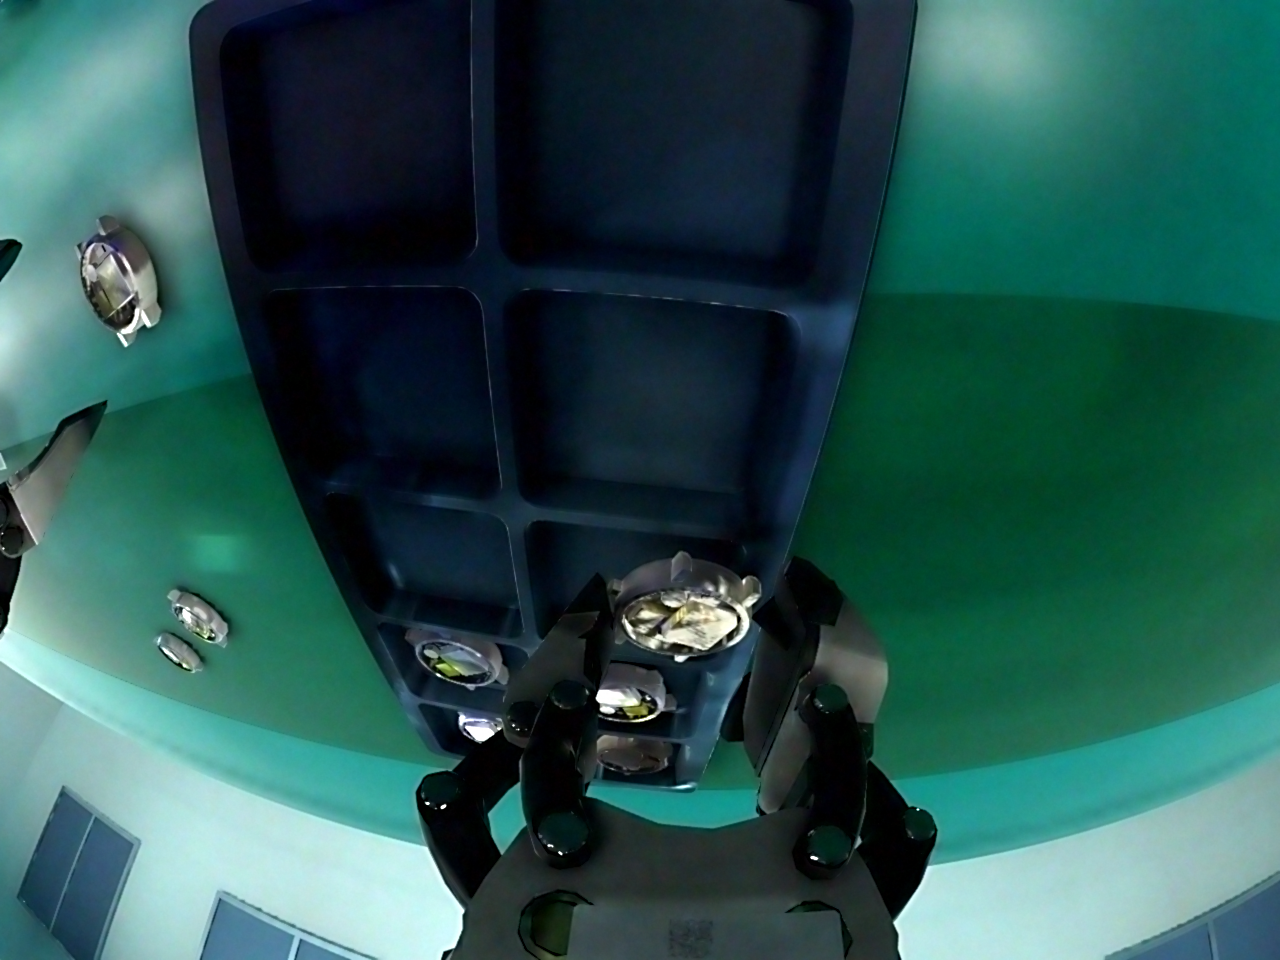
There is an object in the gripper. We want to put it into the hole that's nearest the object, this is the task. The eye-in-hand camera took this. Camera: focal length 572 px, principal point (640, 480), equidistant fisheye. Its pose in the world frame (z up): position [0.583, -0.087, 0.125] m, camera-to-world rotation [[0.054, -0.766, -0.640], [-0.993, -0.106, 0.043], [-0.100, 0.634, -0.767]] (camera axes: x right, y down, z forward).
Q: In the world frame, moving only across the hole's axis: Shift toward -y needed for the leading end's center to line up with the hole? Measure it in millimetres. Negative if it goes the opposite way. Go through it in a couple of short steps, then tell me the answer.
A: Move to the right ≈ -15.1 mm, along [0.01, -1.00, 0.00]
Move further from the camera ≈ 17.8 mm, along [-1.00, -0.01, 0.00]
y: -15.1 × -1.0 + 17.8 × -0.01 = 14.9 mm
Final answer: -14.9
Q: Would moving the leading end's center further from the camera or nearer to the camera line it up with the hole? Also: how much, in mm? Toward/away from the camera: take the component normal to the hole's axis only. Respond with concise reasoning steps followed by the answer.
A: Leading end at (683, 595), hole at (630, 601)
Gap along the axis ≈ 9.8 mm
Pushed straight in, it lands at (685, 568)
Its miss has a component of 37.9 px nearer to the camera
Scale that way ≈ 2.13 px/mm
Offset = 37.9 / 2.13 = 17.8 mm
Final answer: further, 17.8 mm
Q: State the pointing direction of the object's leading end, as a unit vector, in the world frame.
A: [0.08, 0.03, -1.00]
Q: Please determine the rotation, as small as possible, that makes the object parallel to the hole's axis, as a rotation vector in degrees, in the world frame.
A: [-1, 5, 0]
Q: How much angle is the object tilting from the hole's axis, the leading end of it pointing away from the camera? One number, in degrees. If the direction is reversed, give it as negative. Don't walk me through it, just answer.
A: -5
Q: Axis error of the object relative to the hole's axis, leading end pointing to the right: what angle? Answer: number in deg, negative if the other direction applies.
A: -1
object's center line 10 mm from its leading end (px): (682, 625)
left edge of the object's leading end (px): (618, 589)
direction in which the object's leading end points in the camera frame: [0.08, -0.70, 0.71]
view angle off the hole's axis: 52 deg
